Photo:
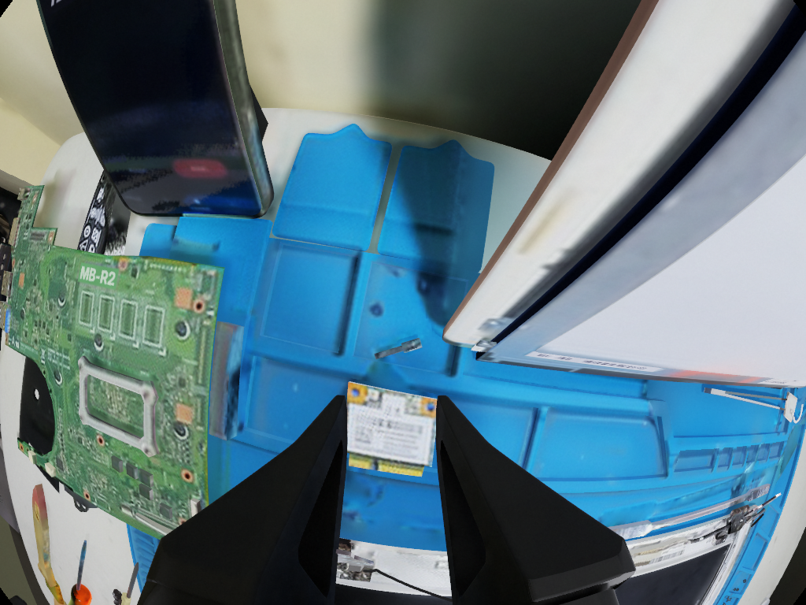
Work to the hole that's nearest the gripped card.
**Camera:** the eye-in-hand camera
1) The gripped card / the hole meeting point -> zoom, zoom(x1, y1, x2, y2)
zoom(260, 125, 740, 605)
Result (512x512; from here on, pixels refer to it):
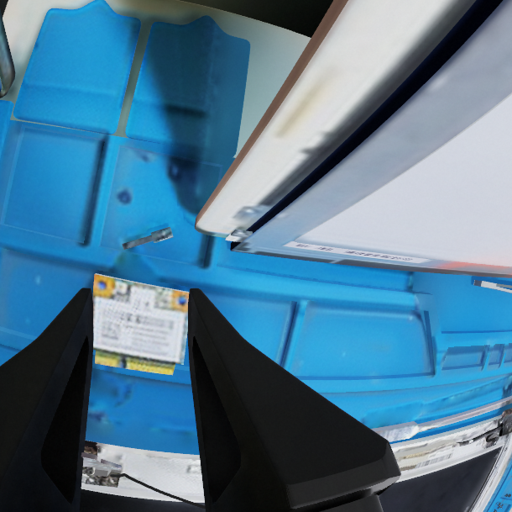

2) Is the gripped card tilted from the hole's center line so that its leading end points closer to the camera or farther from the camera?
farther

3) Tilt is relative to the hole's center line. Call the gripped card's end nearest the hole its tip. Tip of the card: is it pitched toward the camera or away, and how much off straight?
Away, 4°
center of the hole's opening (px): (137, 321)
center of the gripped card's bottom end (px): (138, 325)
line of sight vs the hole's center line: 16 deg
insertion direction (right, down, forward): [-0.01, 0.09, 1.00]
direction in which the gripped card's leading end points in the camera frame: [-0.02, 0.16, 0.99]
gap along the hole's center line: 4.9 mm
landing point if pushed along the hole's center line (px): (138, 321)
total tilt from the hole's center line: 4 deg
